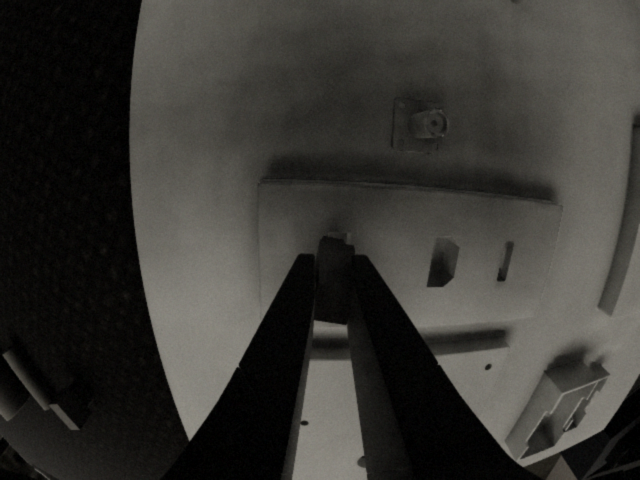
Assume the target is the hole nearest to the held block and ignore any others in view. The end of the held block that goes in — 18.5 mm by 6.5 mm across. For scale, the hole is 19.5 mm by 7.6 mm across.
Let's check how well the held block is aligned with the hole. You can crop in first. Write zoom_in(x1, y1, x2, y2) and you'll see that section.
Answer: zoom_in(270, 210, 390, 330)
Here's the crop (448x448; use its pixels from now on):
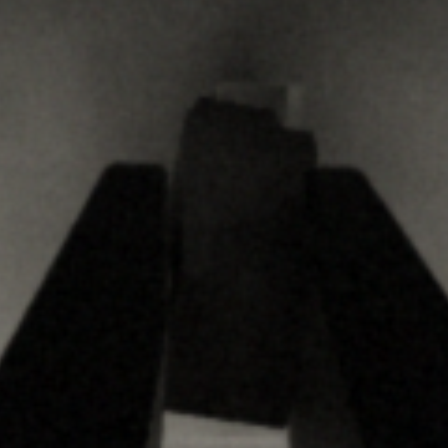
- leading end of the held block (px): [213, 207]
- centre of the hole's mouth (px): [253, 193]
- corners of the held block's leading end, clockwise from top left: [197, 95], [275, 110], [227, 311], [153, 298]
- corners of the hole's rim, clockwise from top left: [215, 82], [305, 85], [288, 295], [204, 294]
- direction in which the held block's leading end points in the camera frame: [-0.03, -0.28, 0.96]
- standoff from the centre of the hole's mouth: 3 mm
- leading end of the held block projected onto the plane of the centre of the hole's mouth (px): [211, 195]
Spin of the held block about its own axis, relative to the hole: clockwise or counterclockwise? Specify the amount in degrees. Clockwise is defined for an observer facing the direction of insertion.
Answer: clockwise, 9.2°
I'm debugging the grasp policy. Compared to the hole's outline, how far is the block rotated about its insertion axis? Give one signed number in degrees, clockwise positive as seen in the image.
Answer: 9.2°
